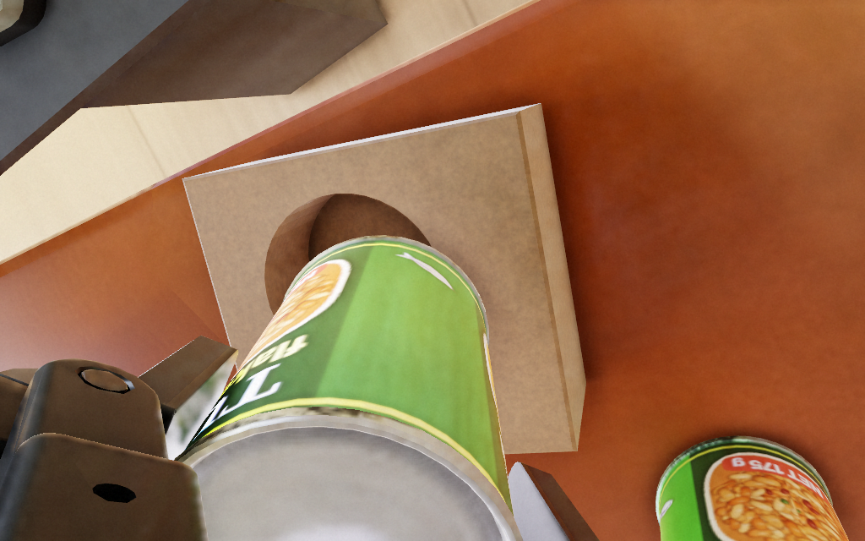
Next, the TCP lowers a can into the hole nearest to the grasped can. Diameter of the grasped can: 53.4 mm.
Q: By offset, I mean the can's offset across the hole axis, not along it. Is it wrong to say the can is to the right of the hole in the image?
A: No
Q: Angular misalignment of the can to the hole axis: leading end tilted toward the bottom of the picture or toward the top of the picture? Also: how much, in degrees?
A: up, 1°
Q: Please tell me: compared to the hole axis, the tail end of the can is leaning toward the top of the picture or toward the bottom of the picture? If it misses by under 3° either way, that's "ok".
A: ok
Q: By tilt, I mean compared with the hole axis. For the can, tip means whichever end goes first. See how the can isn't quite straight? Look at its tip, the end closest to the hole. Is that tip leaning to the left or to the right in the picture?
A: Left
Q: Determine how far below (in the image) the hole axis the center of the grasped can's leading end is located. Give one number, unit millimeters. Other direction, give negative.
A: 6.0
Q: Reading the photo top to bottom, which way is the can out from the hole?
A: Toward the bottom
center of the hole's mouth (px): (351, 289)
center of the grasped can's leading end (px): (383, 336)
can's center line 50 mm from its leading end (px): (360, 442)
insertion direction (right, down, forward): [0.27, -0.27, 0.92]
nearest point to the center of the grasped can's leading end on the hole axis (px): (327, 308)
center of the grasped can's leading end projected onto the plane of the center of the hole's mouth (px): (404, 314)
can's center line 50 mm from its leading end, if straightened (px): (294, 433)
